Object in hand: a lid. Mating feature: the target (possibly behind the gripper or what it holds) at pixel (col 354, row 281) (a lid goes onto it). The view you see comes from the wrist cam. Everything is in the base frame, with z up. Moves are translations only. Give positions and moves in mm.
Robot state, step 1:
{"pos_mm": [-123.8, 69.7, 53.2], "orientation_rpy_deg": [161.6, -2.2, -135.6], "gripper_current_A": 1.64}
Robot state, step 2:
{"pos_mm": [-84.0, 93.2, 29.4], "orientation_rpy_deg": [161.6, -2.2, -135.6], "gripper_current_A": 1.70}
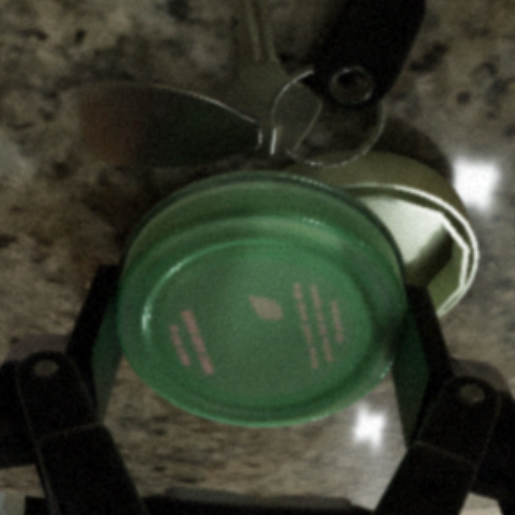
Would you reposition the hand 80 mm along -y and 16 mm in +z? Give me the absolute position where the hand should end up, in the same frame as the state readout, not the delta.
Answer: [-84.0, 13.2, 45.4]
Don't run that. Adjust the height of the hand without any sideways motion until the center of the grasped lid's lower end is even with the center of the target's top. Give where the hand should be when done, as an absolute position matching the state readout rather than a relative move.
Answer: [-84.0, 93.2, 21.0]
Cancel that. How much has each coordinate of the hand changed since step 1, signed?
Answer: [39.8, 23.5, -23.8]
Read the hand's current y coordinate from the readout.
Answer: 93.2
